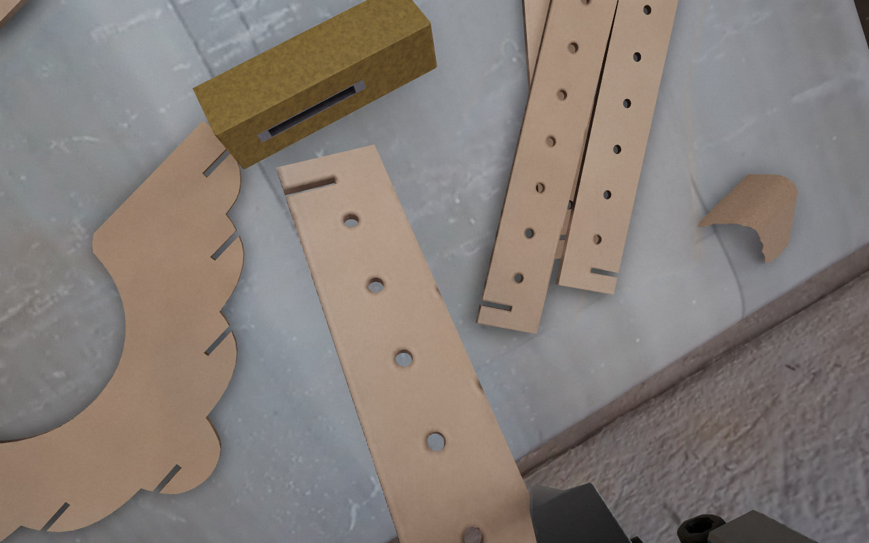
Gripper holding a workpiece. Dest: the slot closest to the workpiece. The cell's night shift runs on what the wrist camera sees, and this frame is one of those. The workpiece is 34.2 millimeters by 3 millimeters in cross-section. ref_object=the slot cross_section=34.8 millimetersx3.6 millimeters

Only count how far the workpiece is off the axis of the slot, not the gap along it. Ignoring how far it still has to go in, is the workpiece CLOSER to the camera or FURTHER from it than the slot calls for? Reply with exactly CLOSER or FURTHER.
CLOSER
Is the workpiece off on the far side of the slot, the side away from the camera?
No
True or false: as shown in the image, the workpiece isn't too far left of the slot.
False
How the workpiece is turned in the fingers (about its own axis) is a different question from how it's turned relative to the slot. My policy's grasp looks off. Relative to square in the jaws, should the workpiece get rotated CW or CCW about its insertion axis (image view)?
CCW
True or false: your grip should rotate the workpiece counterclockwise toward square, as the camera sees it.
True
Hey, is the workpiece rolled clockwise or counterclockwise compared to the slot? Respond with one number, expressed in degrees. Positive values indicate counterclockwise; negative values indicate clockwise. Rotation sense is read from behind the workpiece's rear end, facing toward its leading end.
-14
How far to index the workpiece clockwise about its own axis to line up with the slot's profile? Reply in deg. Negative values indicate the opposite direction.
-14
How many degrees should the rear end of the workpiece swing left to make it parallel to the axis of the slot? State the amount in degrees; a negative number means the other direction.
-7
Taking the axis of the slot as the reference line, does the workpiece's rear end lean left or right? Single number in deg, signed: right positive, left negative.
-7
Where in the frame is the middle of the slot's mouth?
(312, 111)
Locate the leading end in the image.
(326, 158)
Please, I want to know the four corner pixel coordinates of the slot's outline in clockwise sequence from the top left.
(267, 130), (353, 85), (356, 92), (271, 136)
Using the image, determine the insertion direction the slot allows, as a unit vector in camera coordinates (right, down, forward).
[-0.49, -0.78, 0.38]
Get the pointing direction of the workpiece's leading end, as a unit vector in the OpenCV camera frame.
[-0.38, -0.84, 0.38]
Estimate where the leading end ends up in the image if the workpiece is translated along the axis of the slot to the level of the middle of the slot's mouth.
(301, 115)
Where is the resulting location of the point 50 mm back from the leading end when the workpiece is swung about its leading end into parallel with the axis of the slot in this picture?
(393, 273)
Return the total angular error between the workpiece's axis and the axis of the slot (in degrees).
7 degrees
